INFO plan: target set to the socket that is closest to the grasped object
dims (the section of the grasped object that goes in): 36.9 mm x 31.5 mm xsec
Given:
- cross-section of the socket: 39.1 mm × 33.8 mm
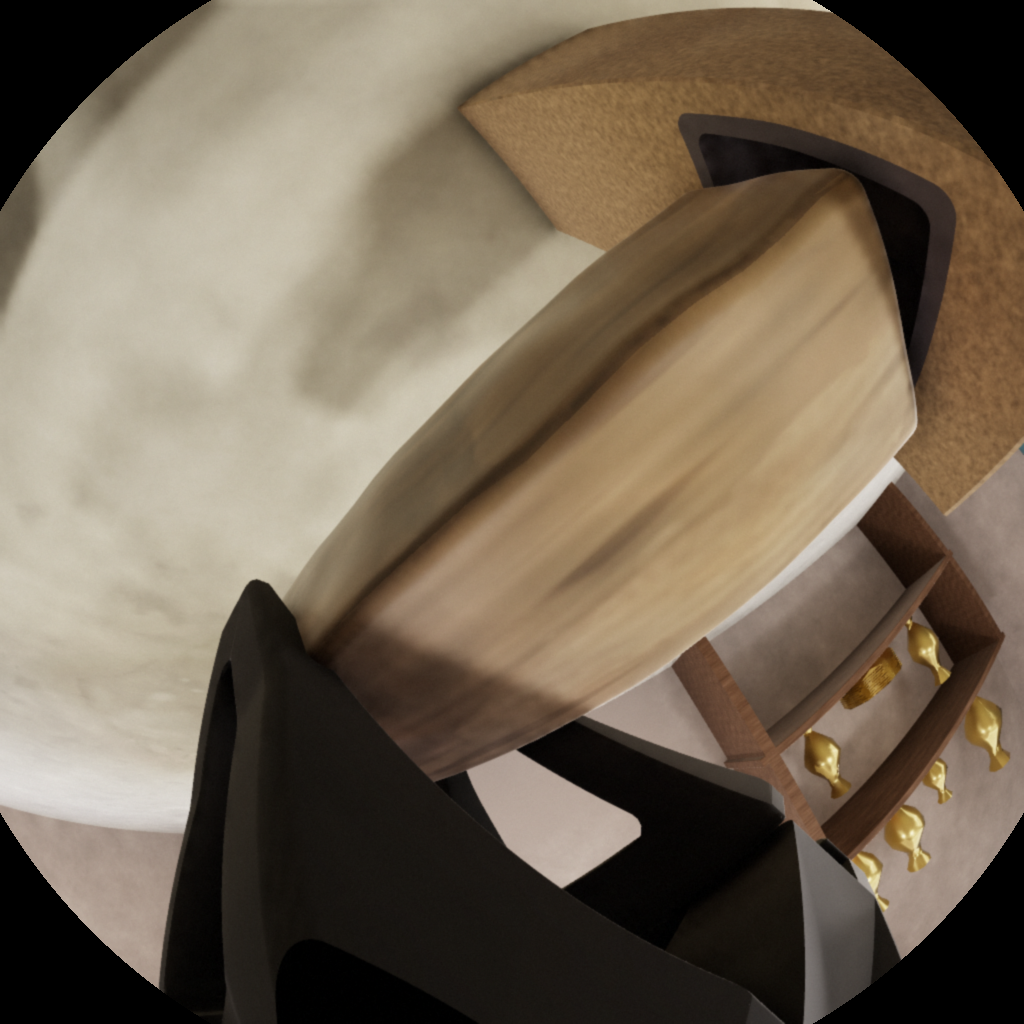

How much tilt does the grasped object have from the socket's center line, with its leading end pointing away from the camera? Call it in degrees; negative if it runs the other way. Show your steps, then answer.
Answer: If it were straight, the grasped object would be seen about 54° from end-on
It's seen about 54° from end-on
Its tail end leans 54 - 54 = 0°
=> 0
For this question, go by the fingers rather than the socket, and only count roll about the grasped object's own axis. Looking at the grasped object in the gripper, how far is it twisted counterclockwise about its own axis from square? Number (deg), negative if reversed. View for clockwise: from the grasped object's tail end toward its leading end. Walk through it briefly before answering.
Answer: Across its leading end, its midline runs from x=758, y=172 to x=847, y=389
Square in the fingers, that would run from x=790, y=174 to x=824, y=376
So it's rolled about 16° counterclockwise
=> 16
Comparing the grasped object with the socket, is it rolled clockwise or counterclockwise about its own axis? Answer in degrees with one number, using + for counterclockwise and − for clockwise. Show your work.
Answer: Across its leading end, its midline runs from x=758, y=172 to x=847, y=389
Matched to the socket, that would run from x=807, y=178 to x=815, y=369
So it's rolled about 23° counterclockwise
=> 23
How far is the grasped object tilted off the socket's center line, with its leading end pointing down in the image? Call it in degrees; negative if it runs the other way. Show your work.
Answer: Leading end at x=816, y=293
50 mm back along its center line: x=544, y=537
If it were straight, that would be at x=543, y=535
The difference has a component of 2.0 px down in the image
At about 7.88 px/mm, that's 2.0 / 7.88 = 0.3 mm
Its tail end leans asin(0.3 / 50) = 0° that way
=> 0
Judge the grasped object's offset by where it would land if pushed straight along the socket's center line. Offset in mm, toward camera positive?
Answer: 1.9 mm
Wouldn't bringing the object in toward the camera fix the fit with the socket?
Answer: No
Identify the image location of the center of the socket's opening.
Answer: x=813, y=273
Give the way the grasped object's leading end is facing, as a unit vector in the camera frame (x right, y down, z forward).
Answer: [0.72, -0.64, -0.27]
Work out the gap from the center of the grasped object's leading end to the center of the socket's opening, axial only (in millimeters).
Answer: 3.4 mm
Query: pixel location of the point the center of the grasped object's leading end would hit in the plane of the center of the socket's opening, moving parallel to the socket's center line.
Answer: x=829, y=280
